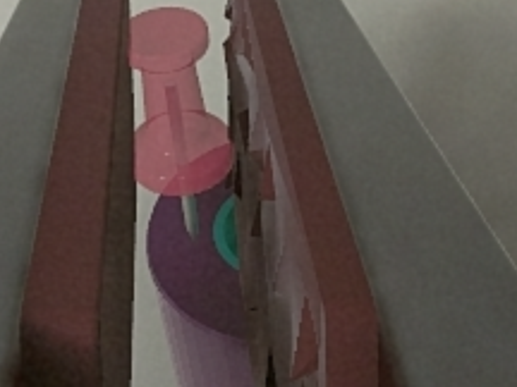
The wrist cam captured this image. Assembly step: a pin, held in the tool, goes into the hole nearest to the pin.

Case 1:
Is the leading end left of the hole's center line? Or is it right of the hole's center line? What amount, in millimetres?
Left, 7.4 mm

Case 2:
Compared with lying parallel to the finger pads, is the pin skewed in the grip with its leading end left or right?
Right
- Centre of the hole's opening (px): [274, 228]
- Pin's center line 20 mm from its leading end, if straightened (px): [166, 84]

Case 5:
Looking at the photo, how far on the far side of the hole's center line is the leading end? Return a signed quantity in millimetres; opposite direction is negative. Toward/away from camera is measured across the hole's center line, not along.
-2.9

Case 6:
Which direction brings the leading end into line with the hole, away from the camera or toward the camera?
Away

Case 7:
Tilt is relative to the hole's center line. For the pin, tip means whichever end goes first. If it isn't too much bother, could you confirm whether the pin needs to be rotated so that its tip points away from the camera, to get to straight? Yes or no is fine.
Yes

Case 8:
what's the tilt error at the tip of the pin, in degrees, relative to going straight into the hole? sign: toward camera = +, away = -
+5°
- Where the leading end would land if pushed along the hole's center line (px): [198, 262]
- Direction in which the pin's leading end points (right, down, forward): [0.12, 0.82, 0.57]
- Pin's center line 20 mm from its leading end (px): [168, 68]
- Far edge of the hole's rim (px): [267, 189]
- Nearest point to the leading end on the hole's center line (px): [272, 210]
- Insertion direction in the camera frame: [0.13, 0.76, 0.64]
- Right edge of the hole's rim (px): [325, 221]
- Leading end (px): [195, 245]
